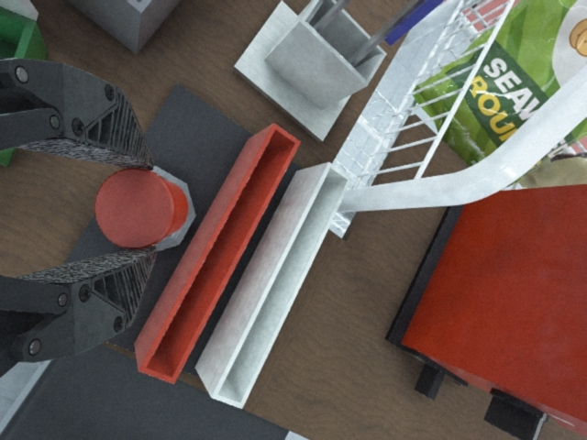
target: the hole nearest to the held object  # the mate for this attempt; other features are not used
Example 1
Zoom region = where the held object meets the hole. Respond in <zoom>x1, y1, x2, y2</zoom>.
<zoom>50, 140, 200, 290</zoom>
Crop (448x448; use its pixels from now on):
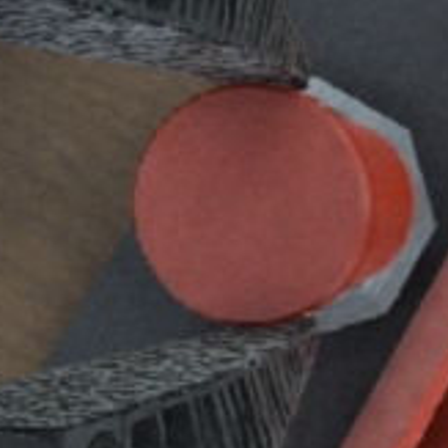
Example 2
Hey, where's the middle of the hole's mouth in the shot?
[301, 209]
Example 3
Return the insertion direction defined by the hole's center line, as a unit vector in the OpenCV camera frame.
[-0.42, 0.00, 0.91]
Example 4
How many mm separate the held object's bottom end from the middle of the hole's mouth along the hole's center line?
Unclear when looking along the axis: about 10 to 38 mm. A look from the side would settle it.
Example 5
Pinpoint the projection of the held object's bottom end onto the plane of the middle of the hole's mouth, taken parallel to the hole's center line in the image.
[315, 208]
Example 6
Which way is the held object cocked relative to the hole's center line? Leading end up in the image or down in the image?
Up
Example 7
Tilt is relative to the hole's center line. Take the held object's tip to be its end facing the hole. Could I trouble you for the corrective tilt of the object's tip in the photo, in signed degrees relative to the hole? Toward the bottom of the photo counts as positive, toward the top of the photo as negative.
+3°
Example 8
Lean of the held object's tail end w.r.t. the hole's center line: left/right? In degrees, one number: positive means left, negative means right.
28
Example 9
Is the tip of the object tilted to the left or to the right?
The tip is tilted to the right.
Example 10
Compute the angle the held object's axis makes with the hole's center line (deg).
28 degrees
